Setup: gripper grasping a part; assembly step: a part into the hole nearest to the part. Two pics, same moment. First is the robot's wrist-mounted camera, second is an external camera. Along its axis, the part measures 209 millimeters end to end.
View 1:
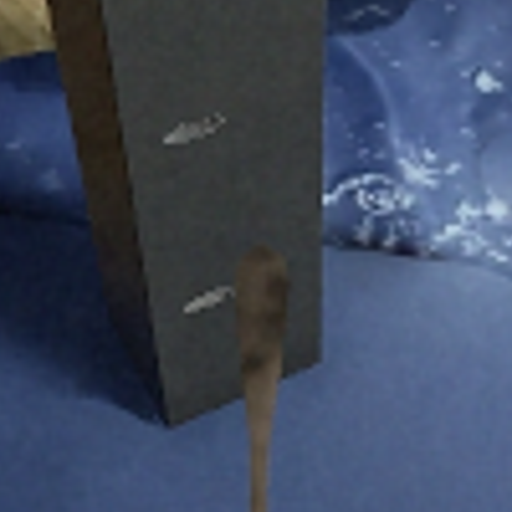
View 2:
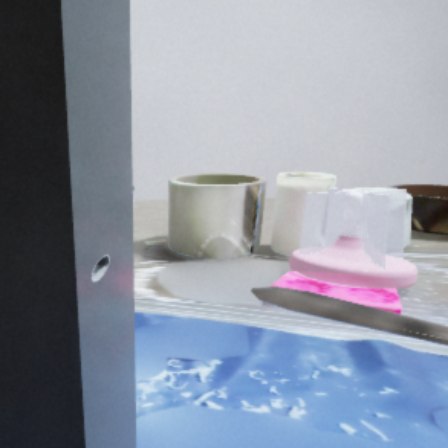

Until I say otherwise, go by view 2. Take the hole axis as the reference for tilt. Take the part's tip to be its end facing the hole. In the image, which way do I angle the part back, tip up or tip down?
Tip down
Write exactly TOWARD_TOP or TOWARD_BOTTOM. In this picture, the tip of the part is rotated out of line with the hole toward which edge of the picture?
TOWARD_TOP
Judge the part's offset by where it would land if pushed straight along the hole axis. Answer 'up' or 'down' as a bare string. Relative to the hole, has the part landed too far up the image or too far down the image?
down
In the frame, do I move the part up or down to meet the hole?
up
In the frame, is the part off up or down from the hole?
down
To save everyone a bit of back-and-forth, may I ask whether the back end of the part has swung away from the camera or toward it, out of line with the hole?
Toward
